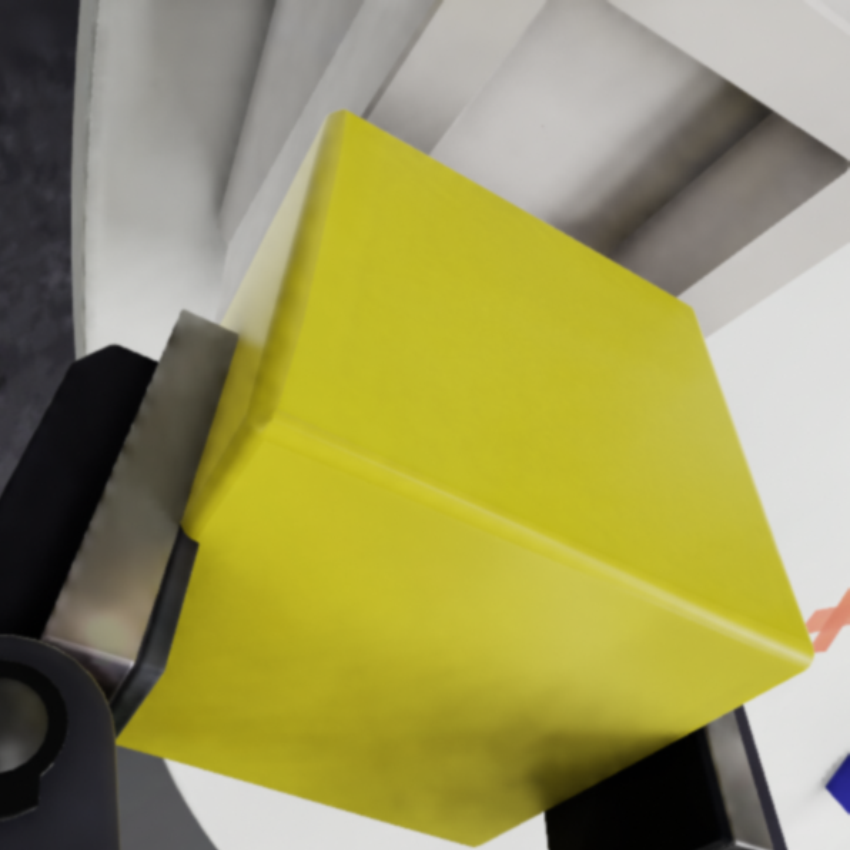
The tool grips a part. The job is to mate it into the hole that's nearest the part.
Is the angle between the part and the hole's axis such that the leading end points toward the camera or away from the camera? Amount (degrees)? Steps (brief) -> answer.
If it were straight, the part would be seen about 54° from end-on
It's seen about 38° from end-on
Its tail end leans 54 - 38 = 16° toward the camera, so its leading end points away from the camera
Final answer: 16 deg away
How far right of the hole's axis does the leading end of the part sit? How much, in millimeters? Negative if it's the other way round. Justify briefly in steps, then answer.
Leading end at (418, 361), hole at (586, 212)
Gap along the axis ≈ 27.4 mm
Pushed straight in, it lands at (420, 211)
Its miss has a component of 165.6 px left
Scale that way ≈ 6.88 px/mm
Offset = 165.6 / 6.88 = 24.1 mm
Final answer: -24.1
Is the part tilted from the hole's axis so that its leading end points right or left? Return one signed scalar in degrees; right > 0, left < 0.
-2
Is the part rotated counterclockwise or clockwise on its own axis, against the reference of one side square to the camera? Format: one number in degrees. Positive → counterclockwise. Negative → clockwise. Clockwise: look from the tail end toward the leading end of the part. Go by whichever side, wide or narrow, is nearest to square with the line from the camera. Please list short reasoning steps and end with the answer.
Across its leading end, its midline runs from (242, 278) to (569, 434)
Square to the camera, that would run from (230, 356) to (608, 367)
So it's rolled about 29° clockwise
Final answer: -29
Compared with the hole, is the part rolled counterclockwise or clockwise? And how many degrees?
1 deg counterclockwise
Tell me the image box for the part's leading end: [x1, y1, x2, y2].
[175, 96, 698, 530]
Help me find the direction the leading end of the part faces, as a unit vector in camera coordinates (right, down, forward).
[0.04, -0.71, 0.71]
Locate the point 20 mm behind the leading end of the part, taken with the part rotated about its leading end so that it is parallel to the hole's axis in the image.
(415, 498)
